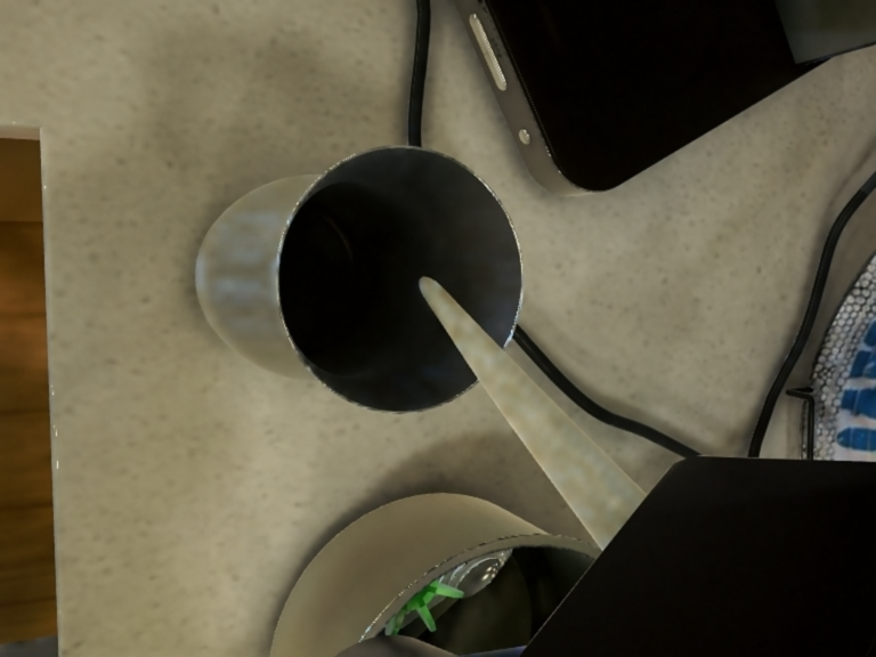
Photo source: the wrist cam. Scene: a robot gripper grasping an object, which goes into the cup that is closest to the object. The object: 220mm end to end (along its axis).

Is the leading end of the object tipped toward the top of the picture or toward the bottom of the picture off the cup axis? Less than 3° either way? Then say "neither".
up
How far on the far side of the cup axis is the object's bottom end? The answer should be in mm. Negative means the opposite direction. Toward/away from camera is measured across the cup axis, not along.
-0.2
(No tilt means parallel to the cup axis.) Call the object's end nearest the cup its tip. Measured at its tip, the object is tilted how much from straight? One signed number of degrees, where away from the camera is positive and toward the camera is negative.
+17°
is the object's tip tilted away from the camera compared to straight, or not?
yes
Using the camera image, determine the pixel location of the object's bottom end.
x=423, y=280
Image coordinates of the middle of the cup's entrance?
x=408, y=280
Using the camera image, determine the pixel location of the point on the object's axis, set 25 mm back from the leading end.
x=434, y=293
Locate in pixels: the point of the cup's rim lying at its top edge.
x=410, y=148
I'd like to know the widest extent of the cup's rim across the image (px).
261 px
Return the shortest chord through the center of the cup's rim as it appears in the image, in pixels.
241 px
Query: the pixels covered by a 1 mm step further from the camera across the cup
3.0
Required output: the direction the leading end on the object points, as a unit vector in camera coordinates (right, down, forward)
[-0.13, -0.19, 0.97]
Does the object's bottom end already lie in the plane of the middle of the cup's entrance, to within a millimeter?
no
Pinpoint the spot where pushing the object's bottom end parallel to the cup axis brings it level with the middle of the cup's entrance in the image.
x=407, y=280
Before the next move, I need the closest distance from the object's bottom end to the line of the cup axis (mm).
0.2 mm
